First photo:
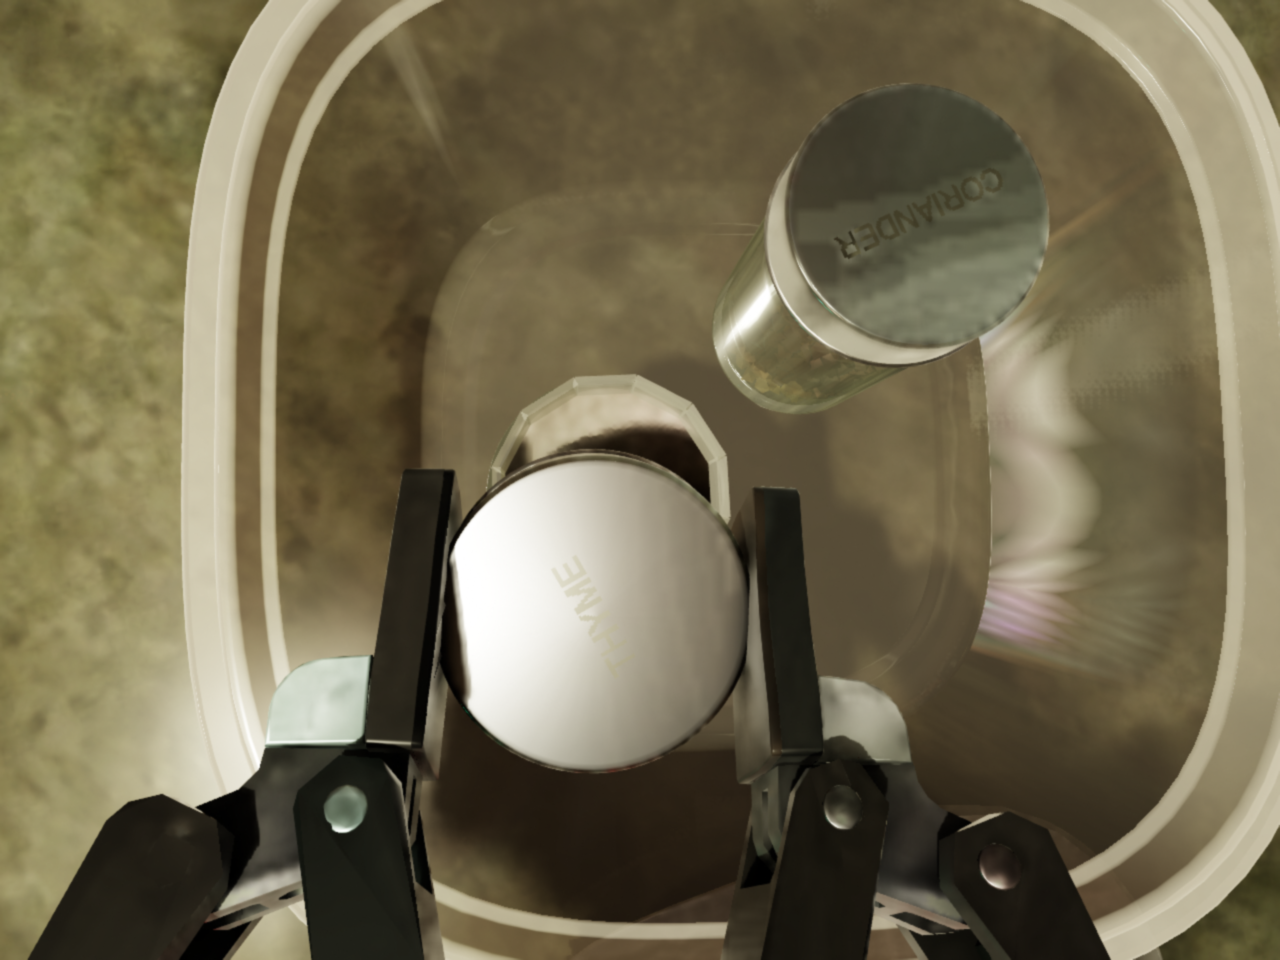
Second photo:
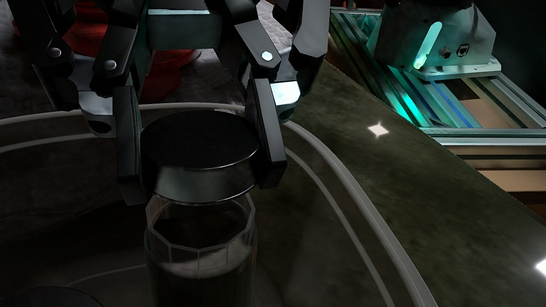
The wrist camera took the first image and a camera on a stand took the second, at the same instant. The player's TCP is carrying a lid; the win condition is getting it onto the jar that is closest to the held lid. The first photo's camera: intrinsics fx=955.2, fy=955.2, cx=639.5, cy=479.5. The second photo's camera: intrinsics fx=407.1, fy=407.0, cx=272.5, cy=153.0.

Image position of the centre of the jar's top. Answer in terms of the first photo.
(611, 492)

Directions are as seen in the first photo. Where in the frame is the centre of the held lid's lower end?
(592, 598)

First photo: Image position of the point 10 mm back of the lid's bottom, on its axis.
(594, 610)

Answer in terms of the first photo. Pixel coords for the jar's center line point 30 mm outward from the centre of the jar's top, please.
(622, 480)

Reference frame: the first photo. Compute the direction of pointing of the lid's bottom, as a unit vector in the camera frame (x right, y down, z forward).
[-0.08, -0.05, 1.00]

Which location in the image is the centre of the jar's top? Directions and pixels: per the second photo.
(201, 208)

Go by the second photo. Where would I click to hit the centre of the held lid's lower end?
(202, 168)

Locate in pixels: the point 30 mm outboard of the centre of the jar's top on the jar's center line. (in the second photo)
(200, 139)

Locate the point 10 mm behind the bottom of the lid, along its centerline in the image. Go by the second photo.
(201, 145)

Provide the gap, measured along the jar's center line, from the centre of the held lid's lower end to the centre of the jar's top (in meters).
0.0044 m

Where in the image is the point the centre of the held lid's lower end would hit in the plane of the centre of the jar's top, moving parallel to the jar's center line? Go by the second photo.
(202, 177)

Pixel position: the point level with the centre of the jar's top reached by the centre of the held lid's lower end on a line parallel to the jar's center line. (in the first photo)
(591, 596)

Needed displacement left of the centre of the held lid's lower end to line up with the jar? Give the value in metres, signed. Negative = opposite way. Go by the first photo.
-0.0030

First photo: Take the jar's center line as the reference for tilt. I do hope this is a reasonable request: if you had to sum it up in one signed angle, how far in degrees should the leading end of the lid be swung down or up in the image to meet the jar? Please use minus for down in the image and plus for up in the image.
-7°

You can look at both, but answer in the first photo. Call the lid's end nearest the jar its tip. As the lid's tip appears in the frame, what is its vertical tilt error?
Tip tilted up

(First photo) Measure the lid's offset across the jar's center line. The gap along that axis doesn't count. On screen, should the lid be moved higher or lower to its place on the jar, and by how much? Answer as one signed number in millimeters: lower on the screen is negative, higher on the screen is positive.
+16.1 mm
